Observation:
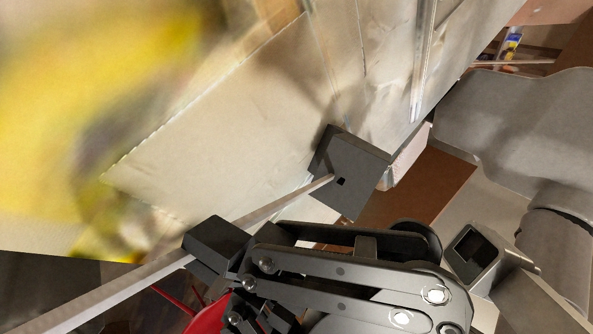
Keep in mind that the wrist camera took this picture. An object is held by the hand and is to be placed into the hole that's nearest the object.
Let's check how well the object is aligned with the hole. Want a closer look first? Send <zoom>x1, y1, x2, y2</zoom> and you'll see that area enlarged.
<zoom>290, 140, 390, 240</zoom>
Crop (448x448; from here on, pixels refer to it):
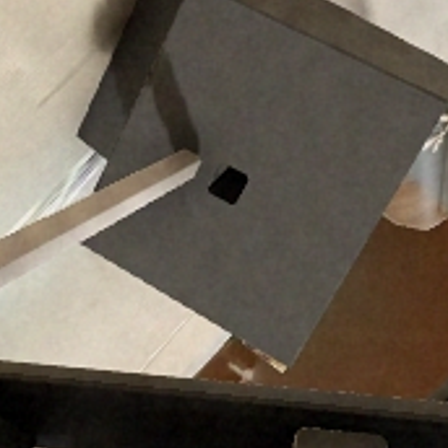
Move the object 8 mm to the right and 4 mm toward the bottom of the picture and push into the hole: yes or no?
No. Tilt the object's tail end 5° to the right, pivoting on its leading end. Then make that move, and slide it straight in.
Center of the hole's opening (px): x=227, y=184
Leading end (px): x=187, y=163
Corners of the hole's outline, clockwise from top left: x=220, y=160, x=250, y=177, x=234, y=206, x=205, y=190
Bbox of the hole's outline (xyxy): [205, 160, 250, 206]
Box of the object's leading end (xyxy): [172, 147, 202, 179]
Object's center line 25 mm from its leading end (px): x=142, y=187
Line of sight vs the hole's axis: 19°
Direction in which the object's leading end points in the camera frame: [0.49, -0.15, 0.86]
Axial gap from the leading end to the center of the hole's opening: 3 mm
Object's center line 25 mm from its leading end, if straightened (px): x=152, y=192
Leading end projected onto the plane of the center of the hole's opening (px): x=191, y=160
